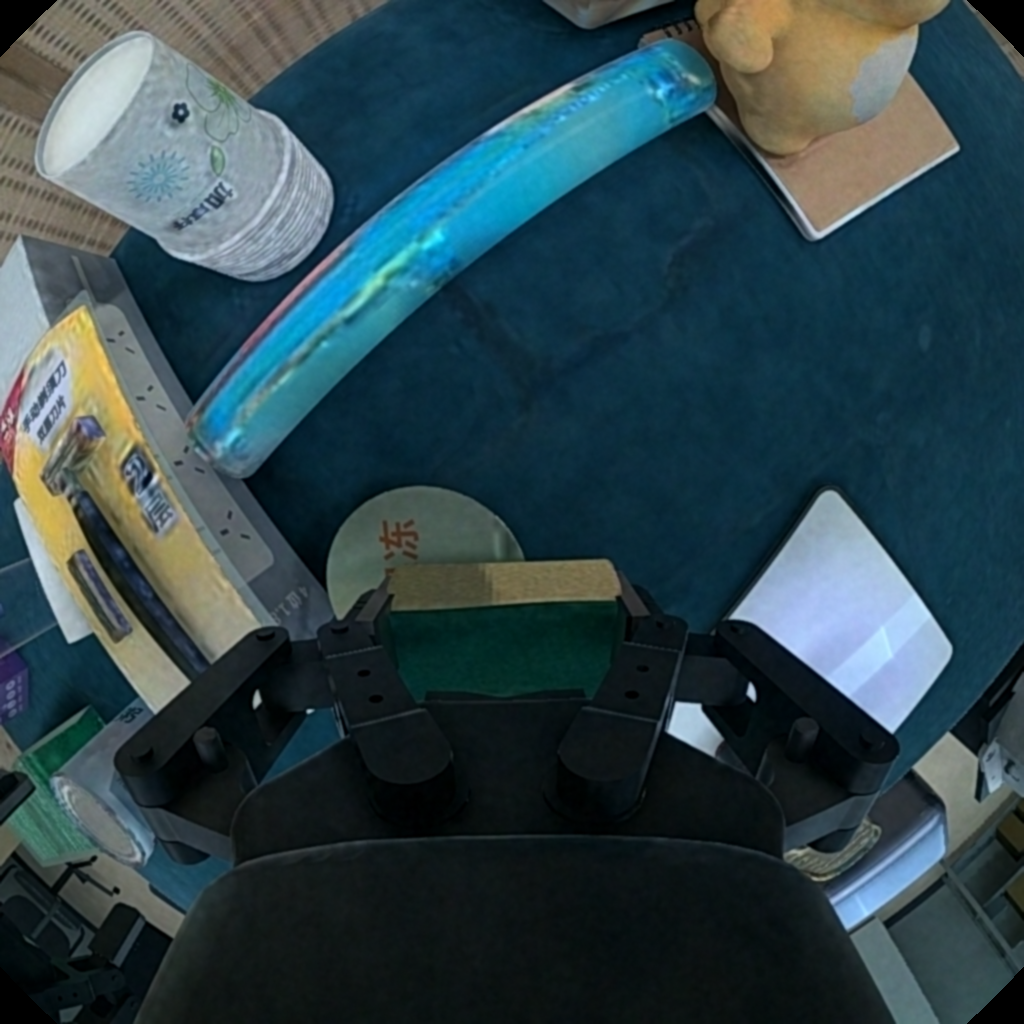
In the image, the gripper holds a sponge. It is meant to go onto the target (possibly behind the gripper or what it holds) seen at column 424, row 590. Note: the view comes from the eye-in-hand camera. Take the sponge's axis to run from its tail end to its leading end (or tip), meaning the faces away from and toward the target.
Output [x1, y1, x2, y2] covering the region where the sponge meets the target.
[260, 410, 800, 950]
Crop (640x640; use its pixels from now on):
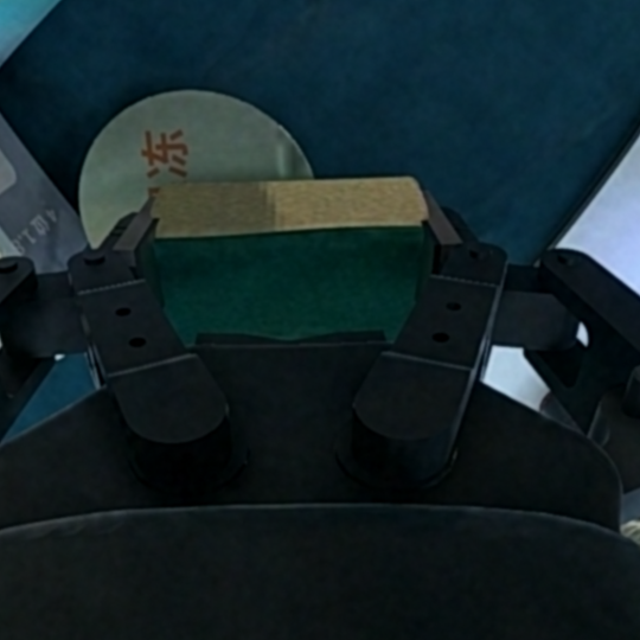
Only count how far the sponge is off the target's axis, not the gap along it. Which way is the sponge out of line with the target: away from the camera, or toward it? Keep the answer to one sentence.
It is out of line away from the camera.
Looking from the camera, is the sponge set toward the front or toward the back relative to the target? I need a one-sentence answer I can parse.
It is set toward the back.
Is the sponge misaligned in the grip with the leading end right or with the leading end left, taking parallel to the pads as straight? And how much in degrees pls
left, 0.7 deg
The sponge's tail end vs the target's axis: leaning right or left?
right
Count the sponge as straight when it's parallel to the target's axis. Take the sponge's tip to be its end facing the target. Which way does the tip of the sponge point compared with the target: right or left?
Left
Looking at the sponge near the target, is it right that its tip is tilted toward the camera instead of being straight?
Yes
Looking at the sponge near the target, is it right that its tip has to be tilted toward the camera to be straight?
No
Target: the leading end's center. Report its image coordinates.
(296, 321)
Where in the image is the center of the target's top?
(194, 213)
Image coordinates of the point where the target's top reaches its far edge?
(181, 316)
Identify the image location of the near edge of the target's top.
(213, 91)
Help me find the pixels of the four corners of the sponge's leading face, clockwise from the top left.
(161, 181), (416, 169), (390, 410), (212, 419)
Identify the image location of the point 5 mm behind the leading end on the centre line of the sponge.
(297, 332)
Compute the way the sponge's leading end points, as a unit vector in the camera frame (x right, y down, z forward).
[-0.03, -0.42, 0.91]
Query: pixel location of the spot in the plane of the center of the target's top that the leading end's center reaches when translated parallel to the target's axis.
(296, 302)
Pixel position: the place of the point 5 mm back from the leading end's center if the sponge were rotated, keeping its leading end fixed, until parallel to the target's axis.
(296, 329)
